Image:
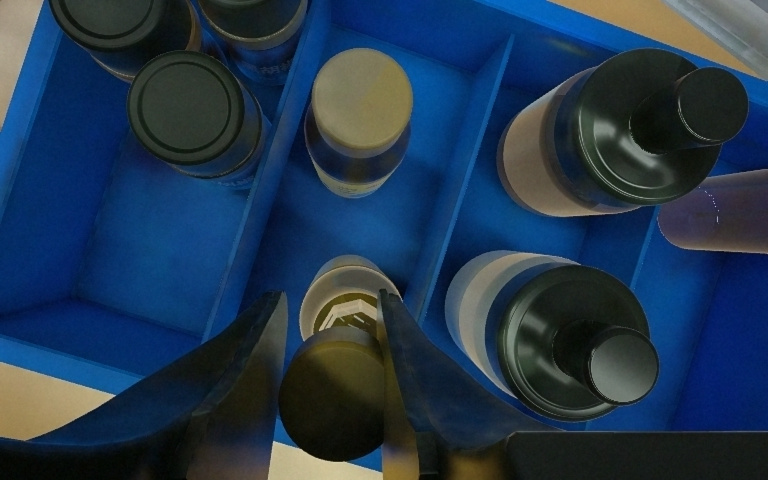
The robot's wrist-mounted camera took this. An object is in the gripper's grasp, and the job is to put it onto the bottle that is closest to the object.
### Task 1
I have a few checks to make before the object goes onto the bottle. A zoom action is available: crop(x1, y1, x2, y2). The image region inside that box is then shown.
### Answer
crop(230, 270, 420, 460)
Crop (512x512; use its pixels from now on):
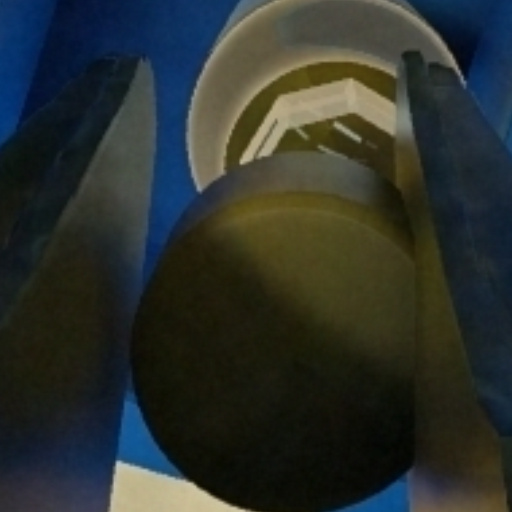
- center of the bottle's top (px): (339, 202)
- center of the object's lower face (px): (300, 293)
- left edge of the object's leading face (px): (155, 295)
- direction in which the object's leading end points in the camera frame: [-0.05, -0.03, 1.00]
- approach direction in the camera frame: [-0.08, -0.02, 1.00]
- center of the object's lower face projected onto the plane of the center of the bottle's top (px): (300, 267)
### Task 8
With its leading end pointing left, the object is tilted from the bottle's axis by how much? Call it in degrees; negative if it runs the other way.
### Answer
-1
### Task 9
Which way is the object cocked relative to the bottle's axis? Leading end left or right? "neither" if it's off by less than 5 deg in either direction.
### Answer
neither
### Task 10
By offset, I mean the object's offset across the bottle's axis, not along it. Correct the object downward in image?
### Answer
No
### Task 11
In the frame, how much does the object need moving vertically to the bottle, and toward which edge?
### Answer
6.5 mm, toward the top edge
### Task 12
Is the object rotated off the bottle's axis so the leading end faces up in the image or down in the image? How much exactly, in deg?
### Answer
1 deg up
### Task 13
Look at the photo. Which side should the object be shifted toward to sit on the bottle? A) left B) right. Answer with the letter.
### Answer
B
